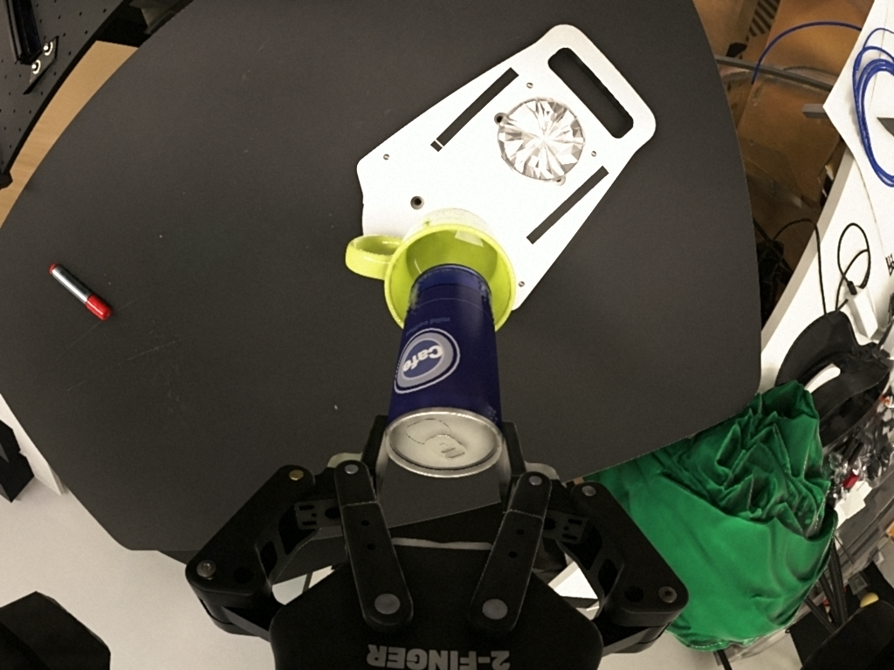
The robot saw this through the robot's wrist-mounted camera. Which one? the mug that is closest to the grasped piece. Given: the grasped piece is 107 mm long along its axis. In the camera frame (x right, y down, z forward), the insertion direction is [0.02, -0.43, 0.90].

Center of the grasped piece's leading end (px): (450, 298)
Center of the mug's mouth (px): (450, 290)
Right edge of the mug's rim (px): (511, 292)
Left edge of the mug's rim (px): (389, 288)
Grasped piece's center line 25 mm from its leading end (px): (449, 324)
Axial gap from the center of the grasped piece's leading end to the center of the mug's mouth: 14.4 mm
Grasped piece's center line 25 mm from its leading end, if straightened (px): (450, 313)
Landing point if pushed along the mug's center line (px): (451, 290)
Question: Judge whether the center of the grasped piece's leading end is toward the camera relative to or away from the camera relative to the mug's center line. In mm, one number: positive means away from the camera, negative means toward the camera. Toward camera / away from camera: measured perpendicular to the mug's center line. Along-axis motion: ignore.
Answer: +0.2
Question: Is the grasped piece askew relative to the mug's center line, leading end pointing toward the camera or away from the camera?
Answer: Toward
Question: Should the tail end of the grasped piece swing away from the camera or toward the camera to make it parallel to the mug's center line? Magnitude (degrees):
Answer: 16° toward
